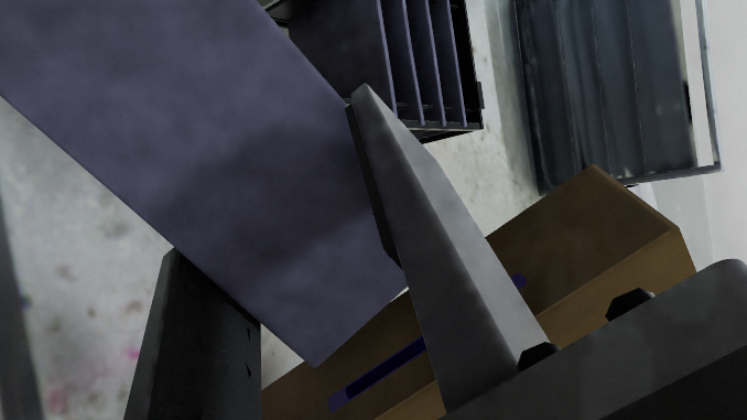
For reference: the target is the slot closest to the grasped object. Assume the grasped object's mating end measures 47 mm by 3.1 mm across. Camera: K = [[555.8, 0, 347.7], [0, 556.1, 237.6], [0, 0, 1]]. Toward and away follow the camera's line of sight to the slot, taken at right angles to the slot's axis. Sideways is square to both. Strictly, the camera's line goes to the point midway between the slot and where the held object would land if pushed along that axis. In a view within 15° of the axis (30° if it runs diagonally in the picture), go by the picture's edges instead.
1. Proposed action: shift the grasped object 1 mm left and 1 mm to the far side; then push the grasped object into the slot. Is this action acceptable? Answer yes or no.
No. That move goes the wrong way. Swing the grasped object's back end 13° to the near side, pivoting on its leading end. Roll it 8° clockwise, as seen from its back end. Shift the grasped object 1 mm left and 1 mm to the near side. Then guide it straight in.

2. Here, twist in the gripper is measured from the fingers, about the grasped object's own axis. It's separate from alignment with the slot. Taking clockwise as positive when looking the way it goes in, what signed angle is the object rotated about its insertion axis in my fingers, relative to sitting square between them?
-15°

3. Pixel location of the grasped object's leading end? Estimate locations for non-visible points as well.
(386,303)

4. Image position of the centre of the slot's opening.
(422,344)

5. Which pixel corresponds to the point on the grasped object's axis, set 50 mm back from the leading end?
(233,149)

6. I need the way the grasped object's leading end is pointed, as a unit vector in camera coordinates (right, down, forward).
[0.66, 0.67, 0.34]

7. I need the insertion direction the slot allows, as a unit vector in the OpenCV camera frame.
[0.57, 0.62, 0.54]

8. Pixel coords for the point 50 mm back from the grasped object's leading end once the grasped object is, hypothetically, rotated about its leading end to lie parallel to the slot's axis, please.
(244,154)

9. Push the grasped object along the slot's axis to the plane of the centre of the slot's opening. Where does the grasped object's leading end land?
(422,341)
